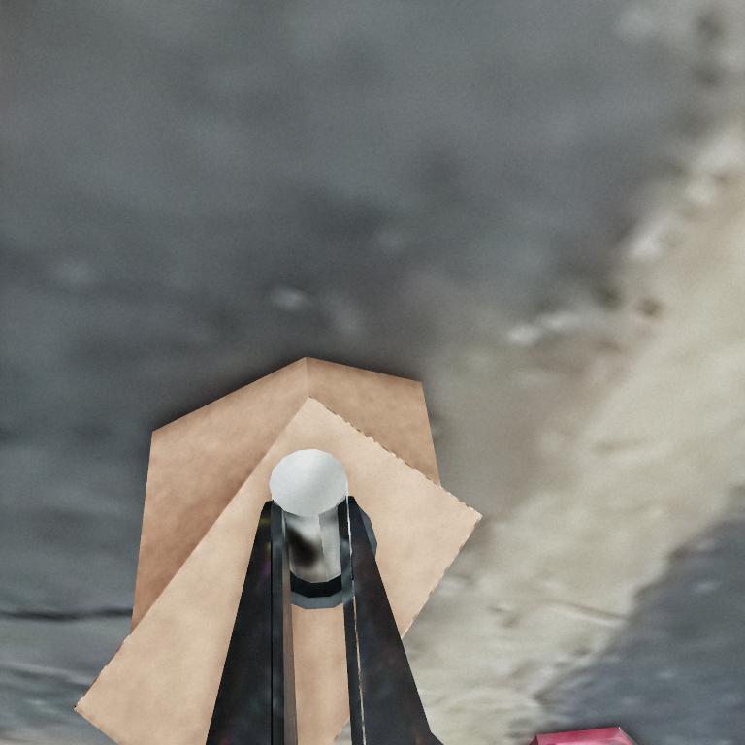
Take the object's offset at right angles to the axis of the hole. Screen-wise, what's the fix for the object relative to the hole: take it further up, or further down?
Take it further up on the screen.
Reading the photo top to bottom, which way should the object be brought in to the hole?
Toward the top
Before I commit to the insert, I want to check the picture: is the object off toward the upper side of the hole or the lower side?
It's off toward the lower side in the picture.
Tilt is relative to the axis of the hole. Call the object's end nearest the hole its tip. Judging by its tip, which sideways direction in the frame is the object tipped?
Right
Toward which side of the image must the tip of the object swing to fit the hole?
Left
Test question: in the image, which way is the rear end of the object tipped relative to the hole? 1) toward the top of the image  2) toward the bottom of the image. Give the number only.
1
